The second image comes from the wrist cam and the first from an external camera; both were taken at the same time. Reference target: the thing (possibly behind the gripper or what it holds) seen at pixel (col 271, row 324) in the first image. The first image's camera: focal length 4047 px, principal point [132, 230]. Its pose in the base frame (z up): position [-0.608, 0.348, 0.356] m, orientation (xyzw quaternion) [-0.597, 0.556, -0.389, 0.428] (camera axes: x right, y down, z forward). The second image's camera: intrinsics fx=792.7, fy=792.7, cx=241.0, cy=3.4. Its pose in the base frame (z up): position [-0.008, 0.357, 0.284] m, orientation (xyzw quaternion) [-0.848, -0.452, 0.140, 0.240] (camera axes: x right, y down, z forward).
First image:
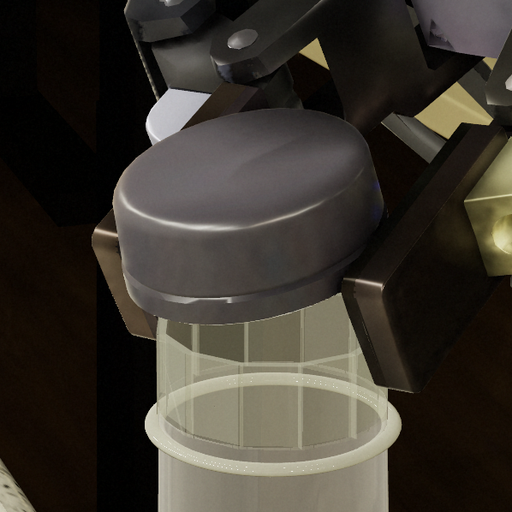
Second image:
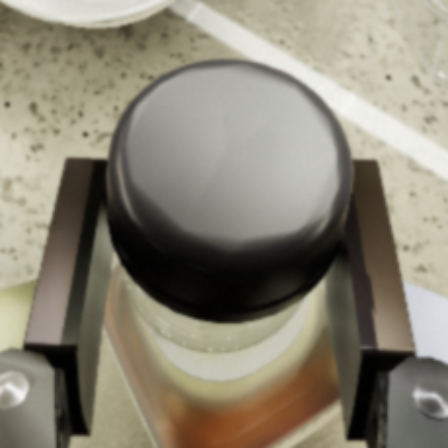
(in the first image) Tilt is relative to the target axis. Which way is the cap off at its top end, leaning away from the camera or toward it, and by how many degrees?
Toward the camera, 7°

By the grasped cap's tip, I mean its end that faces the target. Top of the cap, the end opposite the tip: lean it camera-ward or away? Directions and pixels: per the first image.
Away

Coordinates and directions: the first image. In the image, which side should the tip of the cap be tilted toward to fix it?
Left

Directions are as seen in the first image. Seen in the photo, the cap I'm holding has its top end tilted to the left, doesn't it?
Yes
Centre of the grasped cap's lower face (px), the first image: [259, 258]
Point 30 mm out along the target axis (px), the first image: [272, 131]
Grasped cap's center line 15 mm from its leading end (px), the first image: [240, 168]
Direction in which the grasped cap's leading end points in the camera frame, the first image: [0.21, 0.88, 0.43]
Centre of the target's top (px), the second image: [215, 221]
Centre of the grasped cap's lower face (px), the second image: [225, 202]
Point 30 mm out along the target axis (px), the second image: [205, 159]
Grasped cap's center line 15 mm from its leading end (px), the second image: [230, 152]
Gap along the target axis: 10.0 mm
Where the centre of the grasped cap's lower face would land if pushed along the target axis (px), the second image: [227, 220]
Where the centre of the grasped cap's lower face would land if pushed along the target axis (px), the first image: [259, 321]

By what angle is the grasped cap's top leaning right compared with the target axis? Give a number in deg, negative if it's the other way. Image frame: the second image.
7

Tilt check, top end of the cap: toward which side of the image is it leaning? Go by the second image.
Right
